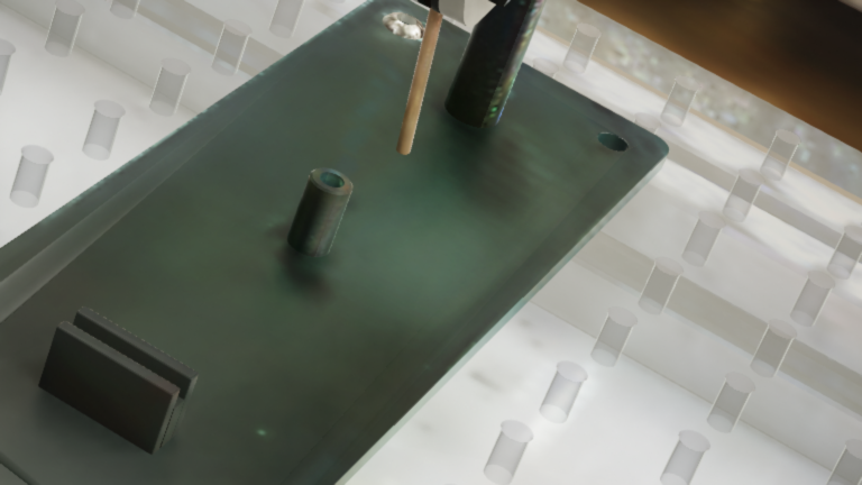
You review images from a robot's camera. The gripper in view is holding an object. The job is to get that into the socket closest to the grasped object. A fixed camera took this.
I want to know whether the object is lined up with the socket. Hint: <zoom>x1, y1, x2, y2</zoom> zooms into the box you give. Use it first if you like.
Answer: <zoom>240, 40, 510, 310</zoom>
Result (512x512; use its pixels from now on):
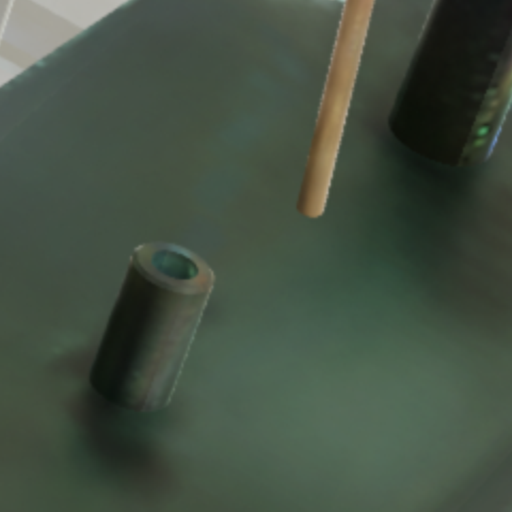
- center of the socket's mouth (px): [174, 264]
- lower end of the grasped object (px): [309, 211]
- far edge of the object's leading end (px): [311, 205]
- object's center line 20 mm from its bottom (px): [356, 15]
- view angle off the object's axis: 64°
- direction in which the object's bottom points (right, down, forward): [-0.22, 0.86, 0.47]
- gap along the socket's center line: 10 mm
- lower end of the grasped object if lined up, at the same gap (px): [209, 171]
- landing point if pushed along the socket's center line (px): [273, 304]
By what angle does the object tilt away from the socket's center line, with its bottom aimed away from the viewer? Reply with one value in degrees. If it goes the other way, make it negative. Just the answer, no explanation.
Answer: -3
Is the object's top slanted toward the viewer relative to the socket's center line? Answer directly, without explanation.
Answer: no
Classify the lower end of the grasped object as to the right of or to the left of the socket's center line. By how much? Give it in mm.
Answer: right, 10 mm
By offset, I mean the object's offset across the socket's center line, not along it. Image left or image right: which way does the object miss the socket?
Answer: Image right
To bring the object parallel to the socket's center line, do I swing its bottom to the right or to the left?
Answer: left
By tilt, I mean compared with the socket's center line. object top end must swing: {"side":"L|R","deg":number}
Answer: {"side":"R","deg":7}
